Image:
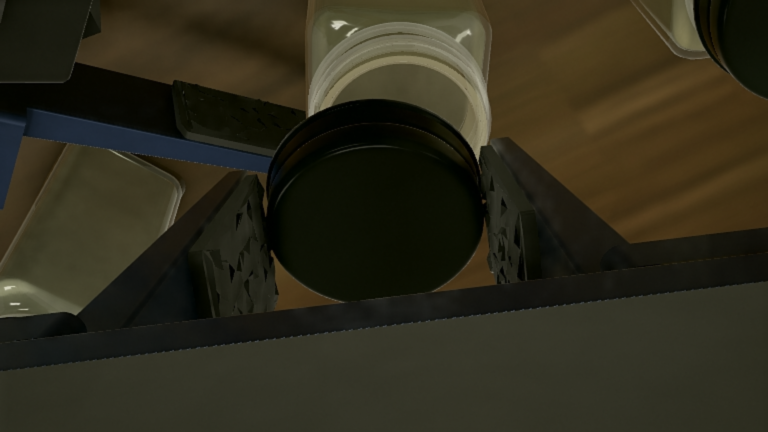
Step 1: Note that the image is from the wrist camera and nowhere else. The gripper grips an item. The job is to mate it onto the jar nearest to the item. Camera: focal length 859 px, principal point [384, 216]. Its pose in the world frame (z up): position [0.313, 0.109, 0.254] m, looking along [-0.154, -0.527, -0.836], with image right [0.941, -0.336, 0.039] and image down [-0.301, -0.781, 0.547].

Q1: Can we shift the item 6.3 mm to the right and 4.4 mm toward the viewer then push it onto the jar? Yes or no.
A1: No. Tilt the item's tail end 6° toward the viewer, pivoting on its leading end. Then make that move, and guide it straight on.
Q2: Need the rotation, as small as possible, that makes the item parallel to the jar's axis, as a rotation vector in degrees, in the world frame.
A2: [-5, 2, 0]
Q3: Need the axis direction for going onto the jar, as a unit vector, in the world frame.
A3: [0.00, 0.00, -1.00]
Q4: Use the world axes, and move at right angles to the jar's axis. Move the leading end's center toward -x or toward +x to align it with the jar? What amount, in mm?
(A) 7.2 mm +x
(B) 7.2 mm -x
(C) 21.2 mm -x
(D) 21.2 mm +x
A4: A
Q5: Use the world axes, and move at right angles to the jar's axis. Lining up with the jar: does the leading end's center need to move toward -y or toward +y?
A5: +y
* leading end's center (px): [374, 189]
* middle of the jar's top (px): [401, 136]
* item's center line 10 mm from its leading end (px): [375, 222]
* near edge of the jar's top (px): [395, 53]
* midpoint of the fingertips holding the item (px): [376, 223]
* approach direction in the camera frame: [-0.04, -0.55, 0.84]
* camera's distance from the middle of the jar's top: 17.5 cm
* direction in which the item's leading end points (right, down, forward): [-0.03, -0.63, 0.78]
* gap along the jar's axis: 12.3 mm
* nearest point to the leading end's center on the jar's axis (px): [404, 166]
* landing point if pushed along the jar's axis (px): [372, 158]
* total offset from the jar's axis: 7.7 mm
